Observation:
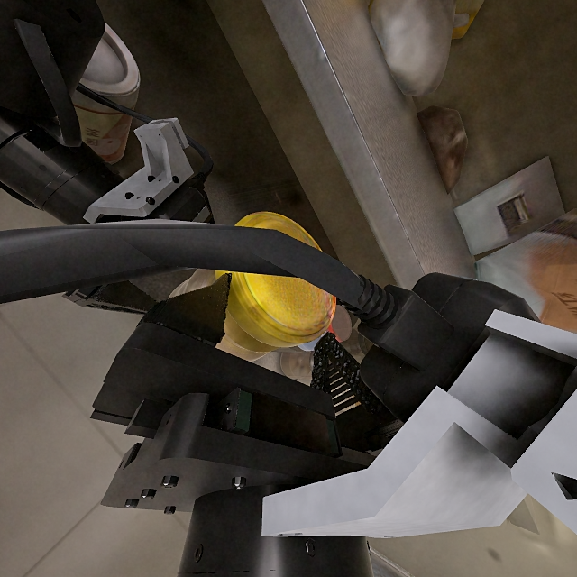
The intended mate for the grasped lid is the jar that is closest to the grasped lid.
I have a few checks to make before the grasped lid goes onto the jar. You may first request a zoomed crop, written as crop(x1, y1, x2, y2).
crop(150, 190, 380, 420)
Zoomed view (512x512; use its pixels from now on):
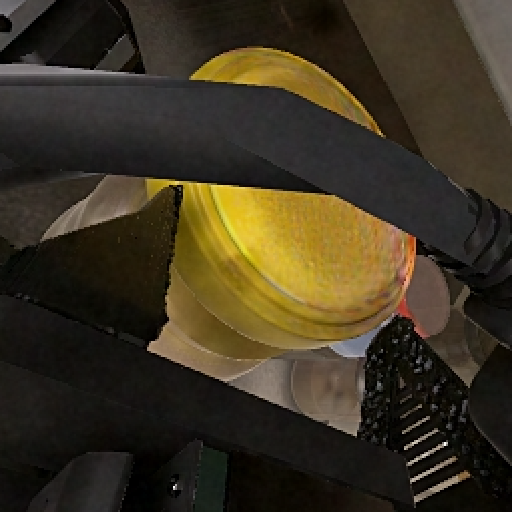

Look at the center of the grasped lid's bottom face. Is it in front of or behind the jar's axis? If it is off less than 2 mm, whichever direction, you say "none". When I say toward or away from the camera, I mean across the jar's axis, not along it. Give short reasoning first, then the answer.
Leading end at [288, 200], jar at [256, 237]
Gap along the axis ≈ 35.0 mm
Pushed straight on, it lands at [240, 221]
Its miss has a component of 9.3 px toward the viewer
Scale that way ≈ 1.72 px/mm
Offset = 9.3 / 1.72 = 5.4 mm
Answer: In front

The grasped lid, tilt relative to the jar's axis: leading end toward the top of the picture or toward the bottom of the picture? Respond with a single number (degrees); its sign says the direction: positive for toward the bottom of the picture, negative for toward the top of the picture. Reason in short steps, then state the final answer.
Leading end at [288, 200]
10 mm back along its center line: [303, 191]
If it were straight, that would be at [304, 193]
The difference has a component of 2.1 px toward the top of the picture
At about 2.55 px/mm, that's 2.1 / 2.55 = 0.8 mm
Its back end leans asin(0.8 / 10) = 5° that way, so its leading end points toward the bottom of the picture
Answer: 5
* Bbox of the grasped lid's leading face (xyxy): [144, 70, 386, 350]
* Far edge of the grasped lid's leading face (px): [368, 171]
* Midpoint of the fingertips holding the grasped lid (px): [288, 270]
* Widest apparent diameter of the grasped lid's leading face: 298 px
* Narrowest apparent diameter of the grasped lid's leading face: 218 px
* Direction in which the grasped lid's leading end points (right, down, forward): [-0.63, 0.32, 0.70]
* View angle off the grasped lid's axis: 44 degrees
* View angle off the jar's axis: 38 degrees
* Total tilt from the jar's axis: 5 degrees
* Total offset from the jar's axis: 11.3 mm
